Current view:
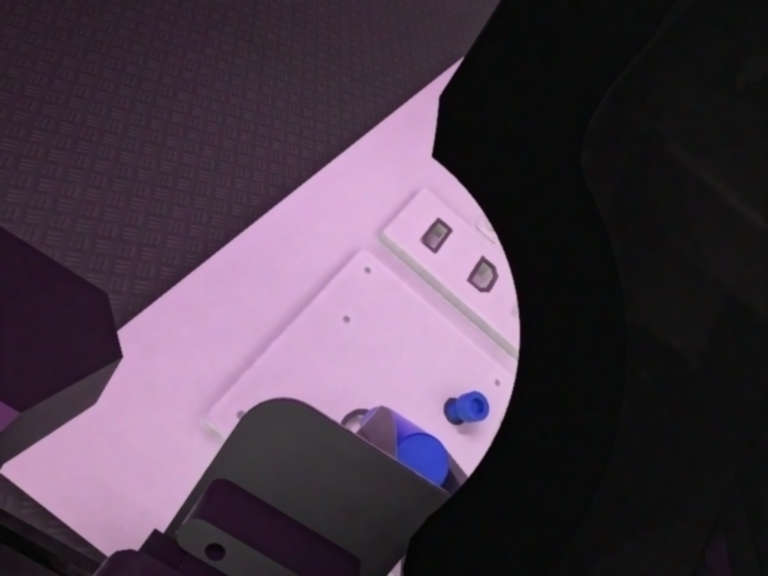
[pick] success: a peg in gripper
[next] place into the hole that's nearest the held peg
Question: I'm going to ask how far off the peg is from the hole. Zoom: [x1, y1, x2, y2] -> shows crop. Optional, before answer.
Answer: [290, 310, 520, 540]
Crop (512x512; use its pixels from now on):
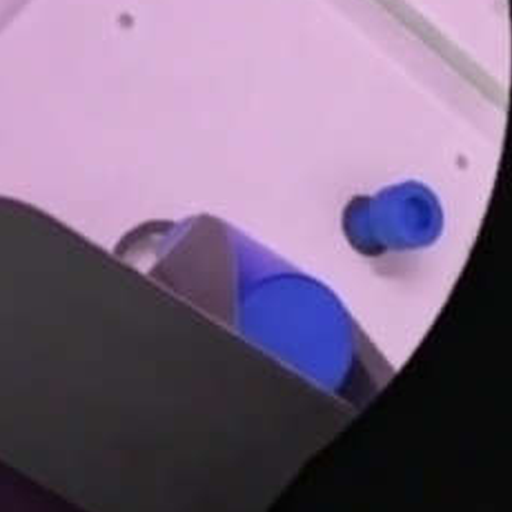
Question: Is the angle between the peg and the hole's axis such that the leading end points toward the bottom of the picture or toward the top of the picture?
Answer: up
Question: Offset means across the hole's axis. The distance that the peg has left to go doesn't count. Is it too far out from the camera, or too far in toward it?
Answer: Too far in toward the camera, 1.0 mm.
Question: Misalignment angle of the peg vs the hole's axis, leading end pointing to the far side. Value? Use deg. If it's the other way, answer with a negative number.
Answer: 14
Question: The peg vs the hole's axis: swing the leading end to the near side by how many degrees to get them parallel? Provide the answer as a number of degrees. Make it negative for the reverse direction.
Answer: 14
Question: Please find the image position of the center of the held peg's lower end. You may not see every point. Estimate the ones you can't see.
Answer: [201, 262]
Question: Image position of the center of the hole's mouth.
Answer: [160, 280]
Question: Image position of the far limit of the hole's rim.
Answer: [200, 270]
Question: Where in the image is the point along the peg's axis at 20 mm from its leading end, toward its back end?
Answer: [228, 288]
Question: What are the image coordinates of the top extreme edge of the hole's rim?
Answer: [151, 234]
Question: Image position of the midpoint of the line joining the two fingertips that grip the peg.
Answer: [236, 277]
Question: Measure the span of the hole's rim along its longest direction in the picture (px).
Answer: 95
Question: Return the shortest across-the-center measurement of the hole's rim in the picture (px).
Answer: 83
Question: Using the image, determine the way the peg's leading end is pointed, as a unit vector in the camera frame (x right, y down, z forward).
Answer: [-0.21, 0.15, 0.97]
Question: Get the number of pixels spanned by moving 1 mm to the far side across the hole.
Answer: 4.9
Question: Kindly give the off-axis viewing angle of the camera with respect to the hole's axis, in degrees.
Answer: 21
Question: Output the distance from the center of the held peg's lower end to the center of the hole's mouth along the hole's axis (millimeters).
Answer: 23.4
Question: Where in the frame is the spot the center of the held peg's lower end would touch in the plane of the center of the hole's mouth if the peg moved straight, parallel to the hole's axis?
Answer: [154, 274]
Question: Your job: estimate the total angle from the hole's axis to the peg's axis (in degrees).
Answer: 19
